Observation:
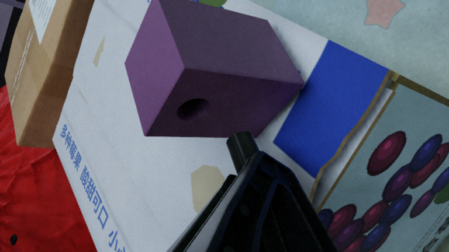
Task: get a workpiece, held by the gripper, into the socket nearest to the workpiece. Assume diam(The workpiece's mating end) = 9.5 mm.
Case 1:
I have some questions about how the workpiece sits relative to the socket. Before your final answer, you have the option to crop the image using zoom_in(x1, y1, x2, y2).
zoom_in(140, 72, 320, 252)
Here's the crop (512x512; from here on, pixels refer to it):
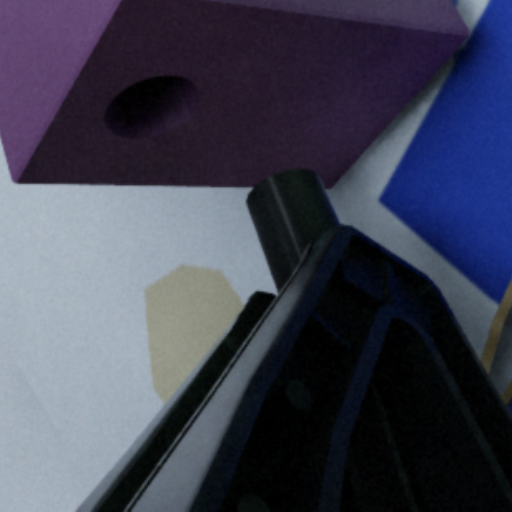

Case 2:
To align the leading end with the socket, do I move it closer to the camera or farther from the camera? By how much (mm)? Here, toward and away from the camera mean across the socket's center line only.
Closer, 10.6 mm

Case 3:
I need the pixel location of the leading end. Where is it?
(282, 191)

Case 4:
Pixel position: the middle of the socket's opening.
(152, 108)

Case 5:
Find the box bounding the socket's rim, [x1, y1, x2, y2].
[104, 75, 199, 138]

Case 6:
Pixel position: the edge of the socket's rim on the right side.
(199, 89)

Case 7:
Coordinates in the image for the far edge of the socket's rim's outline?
(164, 132)

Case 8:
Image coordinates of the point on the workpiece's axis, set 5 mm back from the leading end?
(297, 227)

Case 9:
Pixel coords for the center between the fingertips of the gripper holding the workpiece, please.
(326, 307)

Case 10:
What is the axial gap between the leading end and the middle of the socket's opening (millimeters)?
10.3 mm

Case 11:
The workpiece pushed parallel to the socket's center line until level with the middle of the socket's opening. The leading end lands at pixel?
(253, 122)

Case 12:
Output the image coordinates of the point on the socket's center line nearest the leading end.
(180, 182)

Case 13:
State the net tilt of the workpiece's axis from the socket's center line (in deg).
1°
